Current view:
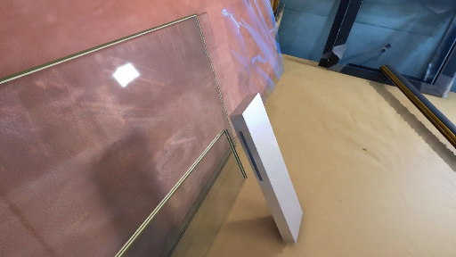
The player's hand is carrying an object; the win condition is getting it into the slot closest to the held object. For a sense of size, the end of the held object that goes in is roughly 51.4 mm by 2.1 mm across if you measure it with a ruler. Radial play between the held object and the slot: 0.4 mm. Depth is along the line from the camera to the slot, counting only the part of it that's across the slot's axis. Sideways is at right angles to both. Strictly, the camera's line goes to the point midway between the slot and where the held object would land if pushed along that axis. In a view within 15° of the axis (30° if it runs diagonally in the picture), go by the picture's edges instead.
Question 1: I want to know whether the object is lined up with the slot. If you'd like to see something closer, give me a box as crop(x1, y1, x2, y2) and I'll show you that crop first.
crop(120, 57, 320, 257)
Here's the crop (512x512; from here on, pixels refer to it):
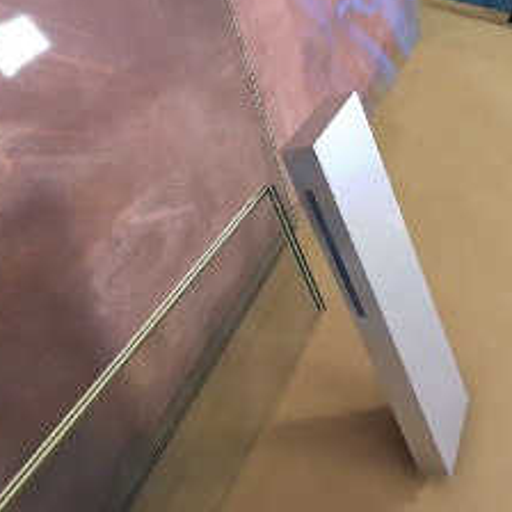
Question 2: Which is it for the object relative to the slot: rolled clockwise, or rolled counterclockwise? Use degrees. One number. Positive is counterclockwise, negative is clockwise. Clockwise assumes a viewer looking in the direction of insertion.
0
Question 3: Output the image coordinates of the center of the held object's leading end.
[298, 247]
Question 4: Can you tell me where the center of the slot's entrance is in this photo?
[336, 256]
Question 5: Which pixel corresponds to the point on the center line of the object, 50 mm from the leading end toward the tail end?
[226, 360]
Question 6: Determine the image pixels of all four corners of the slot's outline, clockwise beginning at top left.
[303, 190], [311, 189], [366, 316], [358, 316]
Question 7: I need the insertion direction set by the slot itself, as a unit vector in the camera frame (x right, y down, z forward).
[0.41, -0.53, 0.74]
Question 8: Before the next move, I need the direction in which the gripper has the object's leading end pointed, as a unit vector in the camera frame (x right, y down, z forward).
[0.41, -0.51, 0.75]
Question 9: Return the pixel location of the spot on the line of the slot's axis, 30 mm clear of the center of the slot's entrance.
[301, 320]
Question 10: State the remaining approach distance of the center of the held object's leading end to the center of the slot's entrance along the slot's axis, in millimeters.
3.6 mm
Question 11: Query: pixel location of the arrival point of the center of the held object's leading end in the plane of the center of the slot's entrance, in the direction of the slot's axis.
[303, 241]
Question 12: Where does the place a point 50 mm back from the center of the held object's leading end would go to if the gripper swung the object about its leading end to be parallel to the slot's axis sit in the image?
[226, 362]
